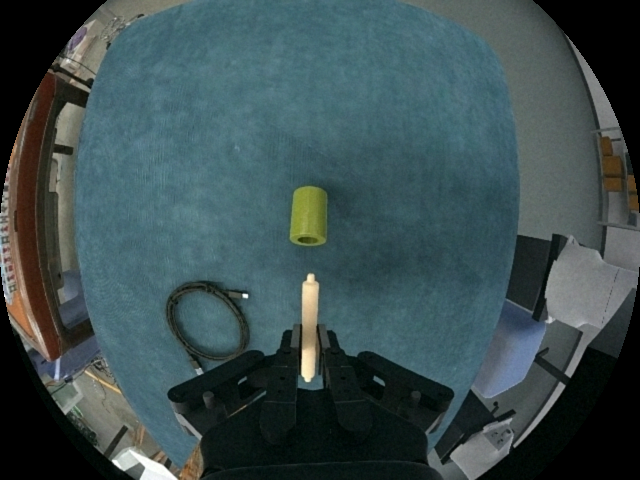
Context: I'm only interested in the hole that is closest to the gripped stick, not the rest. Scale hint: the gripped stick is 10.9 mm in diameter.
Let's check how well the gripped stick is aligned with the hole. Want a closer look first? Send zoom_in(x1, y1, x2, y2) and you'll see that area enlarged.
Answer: zoom_in(260, 220, 380, 340)
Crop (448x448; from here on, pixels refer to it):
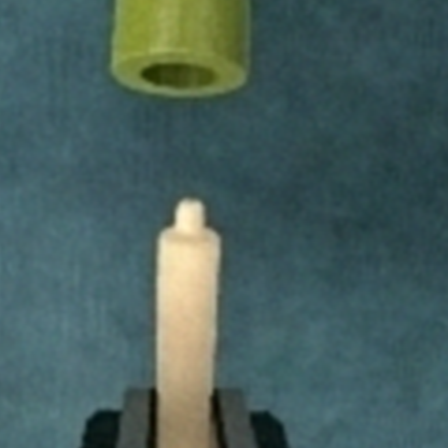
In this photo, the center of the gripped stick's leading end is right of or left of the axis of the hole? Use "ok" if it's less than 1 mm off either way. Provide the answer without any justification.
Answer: right
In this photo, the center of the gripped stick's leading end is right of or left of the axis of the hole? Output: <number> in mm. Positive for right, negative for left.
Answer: 3.0
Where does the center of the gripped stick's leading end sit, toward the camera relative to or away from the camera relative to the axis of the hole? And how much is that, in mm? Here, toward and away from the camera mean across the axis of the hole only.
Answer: Unclear from this view: probably between 13.0 mm toward and 3.0 mm toward. A closer look or another angle would help.
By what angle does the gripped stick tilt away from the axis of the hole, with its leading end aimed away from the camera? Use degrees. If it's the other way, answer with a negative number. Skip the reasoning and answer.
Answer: -29
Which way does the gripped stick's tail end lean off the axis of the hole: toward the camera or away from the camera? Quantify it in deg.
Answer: away, 29°
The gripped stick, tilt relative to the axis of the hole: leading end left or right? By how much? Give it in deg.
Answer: 0°
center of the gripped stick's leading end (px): [190, 202]
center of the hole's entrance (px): [179, 76]
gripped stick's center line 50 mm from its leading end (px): [183, 433]
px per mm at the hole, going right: 5.2
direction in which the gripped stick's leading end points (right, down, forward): [0.05, -0.98, -0.17]
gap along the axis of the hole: 25.6 mm
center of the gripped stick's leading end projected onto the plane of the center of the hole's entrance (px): [195, 67]
